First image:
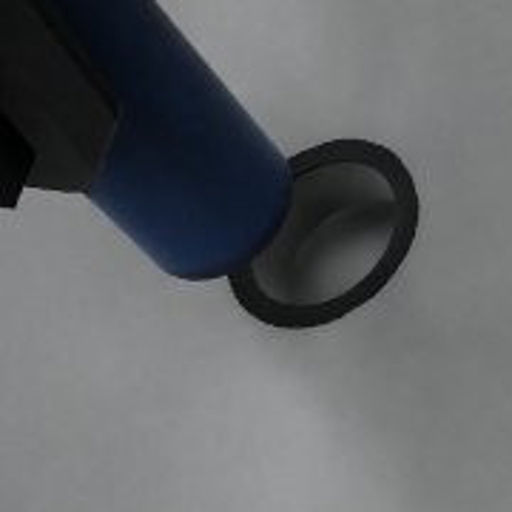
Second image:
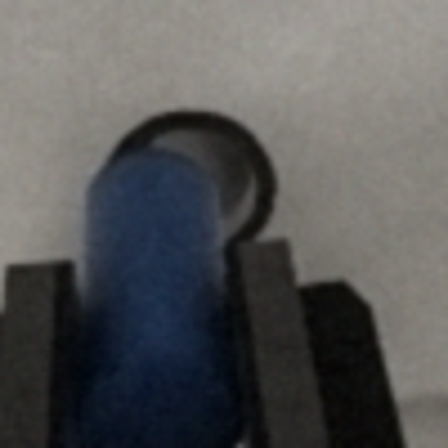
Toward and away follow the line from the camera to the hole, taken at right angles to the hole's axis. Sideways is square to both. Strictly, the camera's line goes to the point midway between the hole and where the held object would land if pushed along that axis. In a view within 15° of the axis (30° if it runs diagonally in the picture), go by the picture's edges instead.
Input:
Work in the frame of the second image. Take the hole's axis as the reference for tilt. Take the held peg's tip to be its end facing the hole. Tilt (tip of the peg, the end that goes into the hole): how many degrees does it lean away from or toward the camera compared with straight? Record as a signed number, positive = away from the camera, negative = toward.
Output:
-4°
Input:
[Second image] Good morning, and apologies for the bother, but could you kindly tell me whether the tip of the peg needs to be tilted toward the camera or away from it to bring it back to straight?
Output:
Away
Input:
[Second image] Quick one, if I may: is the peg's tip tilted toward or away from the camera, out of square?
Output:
Toward
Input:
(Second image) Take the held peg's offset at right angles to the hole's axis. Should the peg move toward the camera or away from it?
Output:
away
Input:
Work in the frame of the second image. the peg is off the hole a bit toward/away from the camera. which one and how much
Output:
toward, 2.9 mm
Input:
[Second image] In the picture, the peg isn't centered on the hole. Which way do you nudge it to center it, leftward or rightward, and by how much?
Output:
Rightward, 4.7 mm
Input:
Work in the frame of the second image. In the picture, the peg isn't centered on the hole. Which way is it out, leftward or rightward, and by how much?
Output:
Leftward, 4.7 mm
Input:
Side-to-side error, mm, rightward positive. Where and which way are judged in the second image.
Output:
-4.7 mm
